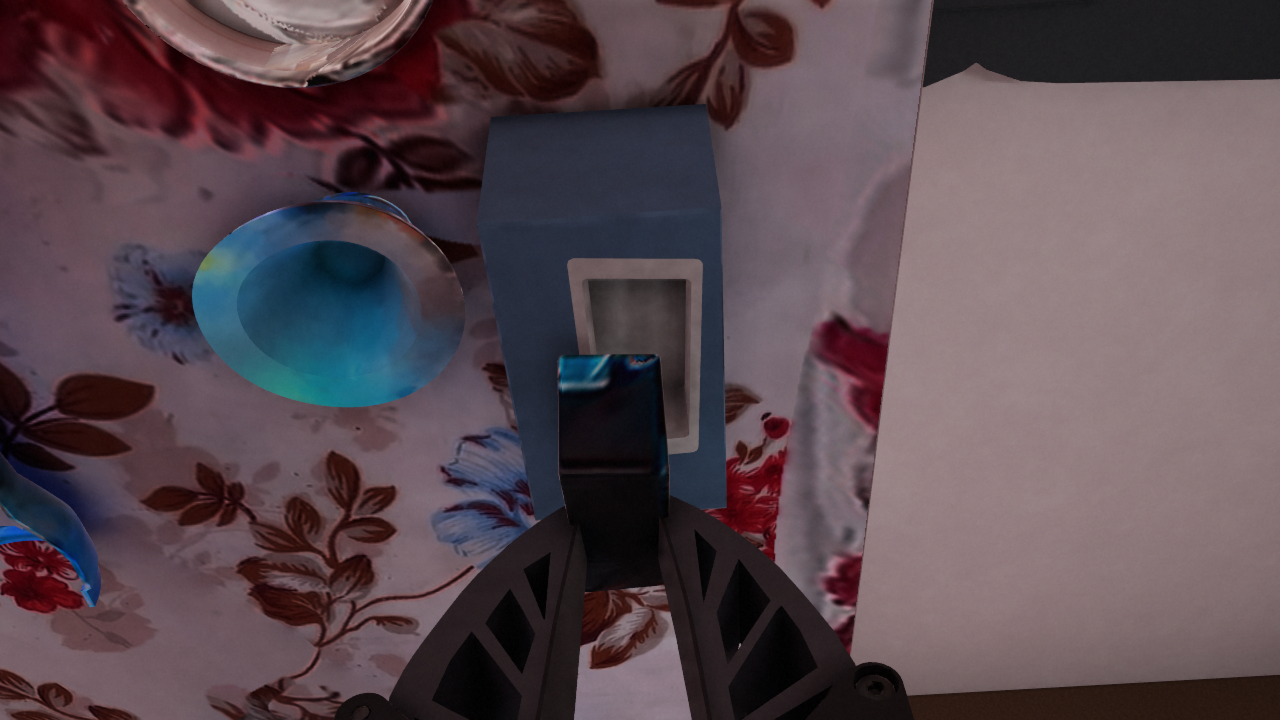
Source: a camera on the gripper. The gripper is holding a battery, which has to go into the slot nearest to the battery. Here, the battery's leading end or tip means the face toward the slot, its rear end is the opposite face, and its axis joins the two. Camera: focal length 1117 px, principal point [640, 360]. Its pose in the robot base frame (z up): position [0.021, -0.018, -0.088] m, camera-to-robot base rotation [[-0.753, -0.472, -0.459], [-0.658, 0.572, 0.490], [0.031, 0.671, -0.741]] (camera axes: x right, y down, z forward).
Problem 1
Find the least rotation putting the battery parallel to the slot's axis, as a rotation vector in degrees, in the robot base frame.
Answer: [6, 7, 0]
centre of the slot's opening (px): [643, 364]

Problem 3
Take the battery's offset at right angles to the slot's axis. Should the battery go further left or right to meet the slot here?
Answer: right

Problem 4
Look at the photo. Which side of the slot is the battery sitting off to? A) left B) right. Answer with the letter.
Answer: A

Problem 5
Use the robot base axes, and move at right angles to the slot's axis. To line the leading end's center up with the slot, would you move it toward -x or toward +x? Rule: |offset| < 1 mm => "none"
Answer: -x
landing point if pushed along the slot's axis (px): [616, 372]
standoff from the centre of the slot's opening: 13.2 mm

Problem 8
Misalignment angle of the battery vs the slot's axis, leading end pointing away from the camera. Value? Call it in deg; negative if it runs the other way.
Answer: -9.5

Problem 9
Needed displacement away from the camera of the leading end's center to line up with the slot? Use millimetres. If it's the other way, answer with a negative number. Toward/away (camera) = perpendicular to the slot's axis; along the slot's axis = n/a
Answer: -2.0

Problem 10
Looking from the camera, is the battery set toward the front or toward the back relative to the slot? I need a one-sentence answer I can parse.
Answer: It is set toward the back.
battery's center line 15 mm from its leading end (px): [620, 484]
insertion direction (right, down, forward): [-0.03, -0.67, 0.74]

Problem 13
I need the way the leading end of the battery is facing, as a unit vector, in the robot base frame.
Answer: [0.12, -0.11, -0.99]
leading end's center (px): [617, 418]
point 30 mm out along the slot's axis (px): [649, 475]
